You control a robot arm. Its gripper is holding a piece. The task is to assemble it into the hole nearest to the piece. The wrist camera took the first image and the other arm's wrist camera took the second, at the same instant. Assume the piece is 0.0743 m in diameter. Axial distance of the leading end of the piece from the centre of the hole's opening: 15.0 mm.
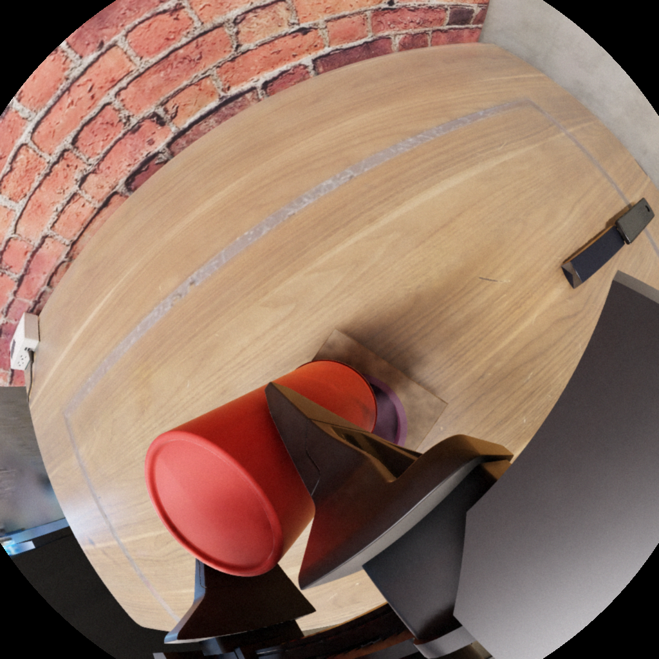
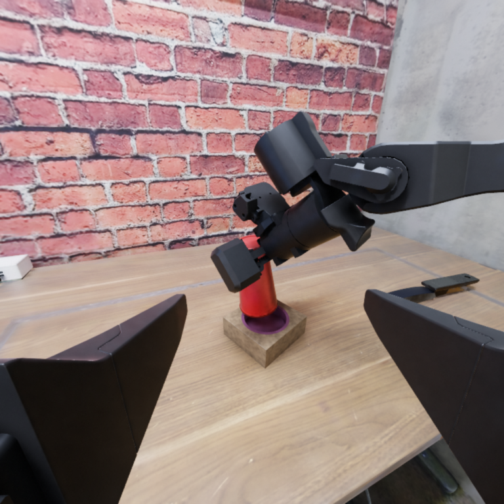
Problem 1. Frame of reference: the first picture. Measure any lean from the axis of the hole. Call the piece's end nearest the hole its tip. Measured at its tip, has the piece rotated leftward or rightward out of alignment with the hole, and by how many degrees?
Rightward, 6°

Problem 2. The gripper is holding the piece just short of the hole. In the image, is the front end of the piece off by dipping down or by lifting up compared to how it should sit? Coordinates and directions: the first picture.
up

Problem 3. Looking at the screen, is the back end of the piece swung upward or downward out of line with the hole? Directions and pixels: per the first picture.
downward

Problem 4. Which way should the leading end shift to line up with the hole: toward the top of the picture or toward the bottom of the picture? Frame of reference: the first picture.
Down

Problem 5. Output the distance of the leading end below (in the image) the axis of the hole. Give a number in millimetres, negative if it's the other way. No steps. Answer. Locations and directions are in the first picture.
-17

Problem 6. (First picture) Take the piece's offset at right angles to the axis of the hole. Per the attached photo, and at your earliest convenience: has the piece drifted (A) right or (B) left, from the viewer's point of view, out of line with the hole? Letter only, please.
B

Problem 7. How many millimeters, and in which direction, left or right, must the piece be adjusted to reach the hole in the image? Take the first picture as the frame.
16 mm, right
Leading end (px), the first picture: (326, 409)
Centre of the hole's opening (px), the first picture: (349, 429)
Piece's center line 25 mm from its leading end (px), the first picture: (316, 418)
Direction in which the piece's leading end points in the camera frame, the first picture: [0.25, 0.05, 0.97]
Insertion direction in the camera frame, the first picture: [0.15, 0.16, 0.98]
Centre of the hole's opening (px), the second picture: (265, 316)
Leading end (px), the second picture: (258, 303)
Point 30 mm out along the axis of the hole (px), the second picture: (265, 303)
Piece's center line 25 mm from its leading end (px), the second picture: (257, 293)
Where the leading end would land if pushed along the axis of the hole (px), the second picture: (258, 310)
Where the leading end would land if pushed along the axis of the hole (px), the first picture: (329, 407)
